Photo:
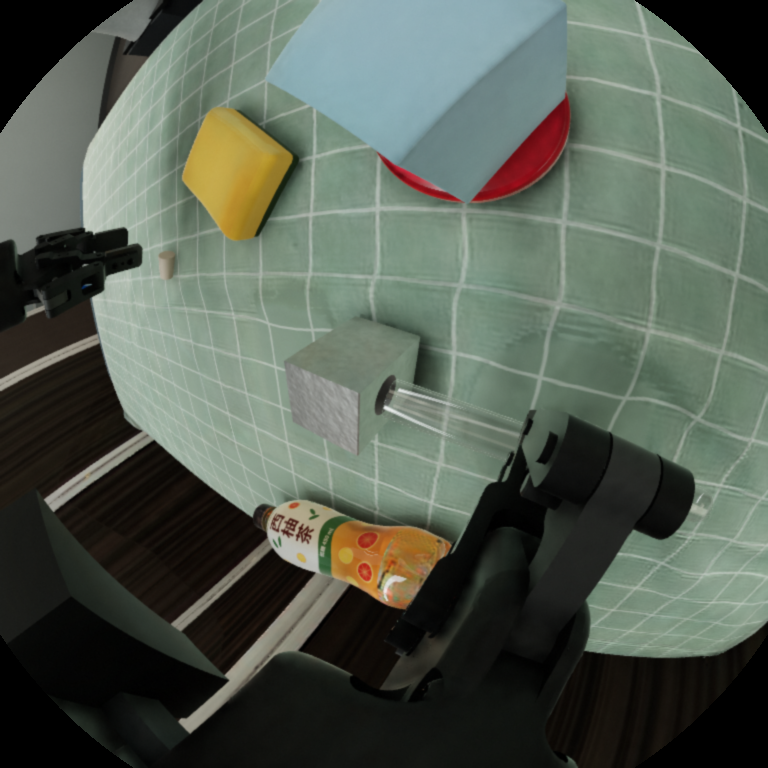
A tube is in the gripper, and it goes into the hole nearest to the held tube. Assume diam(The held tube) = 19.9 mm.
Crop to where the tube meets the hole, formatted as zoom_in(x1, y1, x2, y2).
zoom_in(360, 320, 550, 510)
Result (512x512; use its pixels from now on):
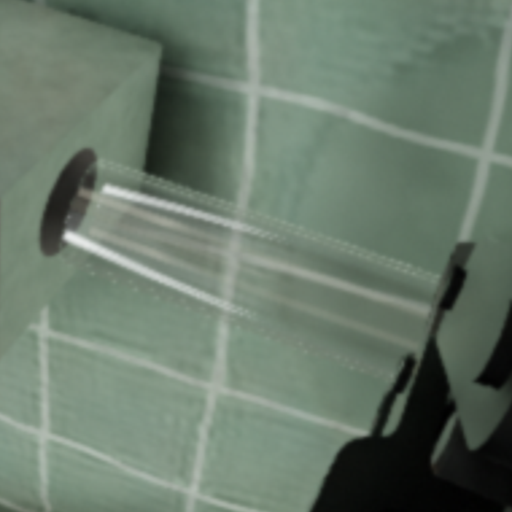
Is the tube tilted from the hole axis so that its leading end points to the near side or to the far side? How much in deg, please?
near side, 5°
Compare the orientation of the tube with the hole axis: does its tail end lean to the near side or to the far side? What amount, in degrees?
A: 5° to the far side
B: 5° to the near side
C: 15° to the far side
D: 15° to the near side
A
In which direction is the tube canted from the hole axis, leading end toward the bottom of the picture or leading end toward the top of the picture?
down
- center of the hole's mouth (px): [69, 202]
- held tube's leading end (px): [82, 210]
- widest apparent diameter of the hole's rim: 117 px
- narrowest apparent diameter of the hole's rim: 40 px
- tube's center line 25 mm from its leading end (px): [213, 257]
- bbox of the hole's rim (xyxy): [39, 147, 97, 256]
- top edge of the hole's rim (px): [91, 148]
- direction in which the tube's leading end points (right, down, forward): [-0.91, -0.32, 0.27]
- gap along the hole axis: 2.0 mm
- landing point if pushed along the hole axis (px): [73, 206]
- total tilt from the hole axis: 6°
